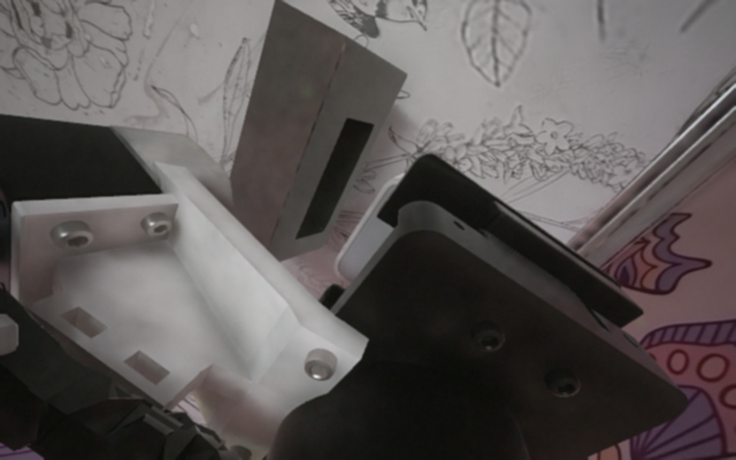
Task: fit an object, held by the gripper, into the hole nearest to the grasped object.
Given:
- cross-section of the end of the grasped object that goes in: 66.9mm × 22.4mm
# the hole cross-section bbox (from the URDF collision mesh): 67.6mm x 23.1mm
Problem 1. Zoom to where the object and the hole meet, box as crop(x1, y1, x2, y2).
crop(240, 60, 470, 290)
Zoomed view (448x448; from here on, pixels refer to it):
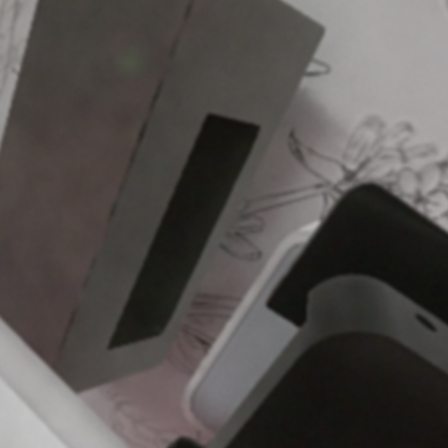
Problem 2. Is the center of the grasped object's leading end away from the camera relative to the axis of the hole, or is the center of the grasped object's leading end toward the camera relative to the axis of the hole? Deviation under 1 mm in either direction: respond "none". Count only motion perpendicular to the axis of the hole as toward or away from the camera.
away
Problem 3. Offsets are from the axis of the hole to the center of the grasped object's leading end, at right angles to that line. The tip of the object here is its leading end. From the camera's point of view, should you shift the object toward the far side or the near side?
The near side
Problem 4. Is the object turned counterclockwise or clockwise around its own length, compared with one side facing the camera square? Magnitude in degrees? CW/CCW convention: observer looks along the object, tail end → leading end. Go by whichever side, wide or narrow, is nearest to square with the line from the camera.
counterclockwise, 25.9 degrees
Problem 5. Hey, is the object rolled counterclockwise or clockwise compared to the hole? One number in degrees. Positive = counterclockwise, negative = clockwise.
-1.3
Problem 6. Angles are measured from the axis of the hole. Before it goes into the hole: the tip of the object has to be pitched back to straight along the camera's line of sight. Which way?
Away from the lens
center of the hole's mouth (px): (181, 242)
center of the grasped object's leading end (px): (242, 311)
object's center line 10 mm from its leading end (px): (270, 333)
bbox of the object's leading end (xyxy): [175, 217, 312, 400]
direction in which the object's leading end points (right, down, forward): [-0.78, -0.61, 0.12]
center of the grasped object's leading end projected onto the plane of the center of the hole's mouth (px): (198, 274)
